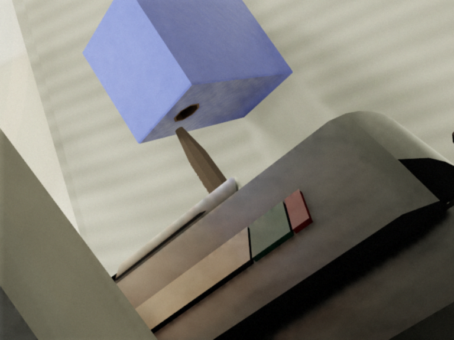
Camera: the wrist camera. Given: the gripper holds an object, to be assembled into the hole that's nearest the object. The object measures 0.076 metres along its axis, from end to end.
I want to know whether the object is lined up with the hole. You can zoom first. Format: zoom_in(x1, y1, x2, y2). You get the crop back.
zoom_in(100, 80, 240, 220)
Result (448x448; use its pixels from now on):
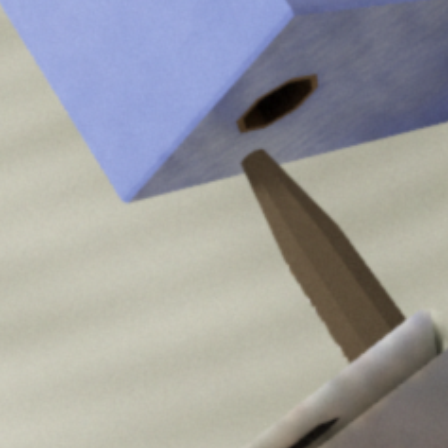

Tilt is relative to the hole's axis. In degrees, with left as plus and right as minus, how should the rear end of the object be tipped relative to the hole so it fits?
+2°

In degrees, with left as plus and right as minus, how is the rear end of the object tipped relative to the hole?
-2°

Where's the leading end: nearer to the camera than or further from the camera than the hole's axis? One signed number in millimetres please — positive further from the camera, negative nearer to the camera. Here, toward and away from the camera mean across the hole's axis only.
+1

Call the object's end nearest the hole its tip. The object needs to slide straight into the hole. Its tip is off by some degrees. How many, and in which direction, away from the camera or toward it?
5 degrees, away from the camera.

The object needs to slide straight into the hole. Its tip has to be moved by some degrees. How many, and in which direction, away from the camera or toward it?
5 degrees, toward the camera.

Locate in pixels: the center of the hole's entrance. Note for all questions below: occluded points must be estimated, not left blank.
(278, 103)

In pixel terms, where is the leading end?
(251, 155)

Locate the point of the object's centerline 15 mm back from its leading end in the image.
(328, 270)

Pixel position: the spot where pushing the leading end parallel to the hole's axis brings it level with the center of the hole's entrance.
(236, 132)

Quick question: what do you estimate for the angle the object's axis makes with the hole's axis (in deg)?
6
